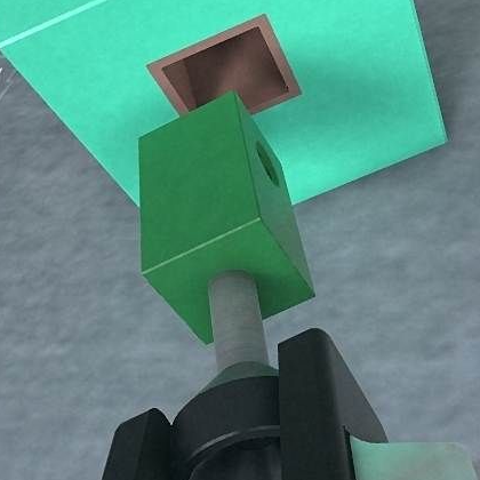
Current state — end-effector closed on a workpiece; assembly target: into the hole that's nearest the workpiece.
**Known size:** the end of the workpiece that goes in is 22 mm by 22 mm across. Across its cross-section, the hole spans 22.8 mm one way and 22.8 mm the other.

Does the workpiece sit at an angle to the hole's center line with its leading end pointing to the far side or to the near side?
Far side
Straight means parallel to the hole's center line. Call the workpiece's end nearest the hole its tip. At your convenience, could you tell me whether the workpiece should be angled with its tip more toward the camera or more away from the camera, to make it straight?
Toward
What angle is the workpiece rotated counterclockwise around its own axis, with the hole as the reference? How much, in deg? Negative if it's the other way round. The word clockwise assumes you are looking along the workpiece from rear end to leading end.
5
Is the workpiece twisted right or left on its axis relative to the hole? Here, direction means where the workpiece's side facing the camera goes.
Left
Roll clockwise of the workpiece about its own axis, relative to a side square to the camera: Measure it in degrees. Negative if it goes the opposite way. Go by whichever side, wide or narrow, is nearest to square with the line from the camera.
-22
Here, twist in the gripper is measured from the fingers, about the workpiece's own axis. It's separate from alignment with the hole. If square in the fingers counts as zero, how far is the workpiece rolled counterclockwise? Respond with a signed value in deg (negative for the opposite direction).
-1
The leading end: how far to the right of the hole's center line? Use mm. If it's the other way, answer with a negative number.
-8
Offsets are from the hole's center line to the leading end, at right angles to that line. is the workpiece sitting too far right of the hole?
no
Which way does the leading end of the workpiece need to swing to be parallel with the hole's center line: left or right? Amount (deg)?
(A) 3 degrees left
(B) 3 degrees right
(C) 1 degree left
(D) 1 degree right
A
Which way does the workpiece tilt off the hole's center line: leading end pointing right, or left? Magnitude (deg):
Right, 3 degrees
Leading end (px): (211,151)
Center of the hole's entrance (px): (228,80)
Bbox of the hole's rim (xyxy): [160, 25, 289, 129]
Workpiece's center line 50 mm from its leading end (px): (240,343)
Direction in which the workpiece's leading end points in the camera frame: [-0.14, -0.59, 0.80]
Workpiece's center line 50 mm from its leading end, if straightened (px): (270,374)
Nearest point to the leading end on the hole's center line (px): (247,143)
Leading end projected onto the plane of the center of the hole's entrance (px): (194,86)
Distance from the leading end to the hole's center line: 8 mm
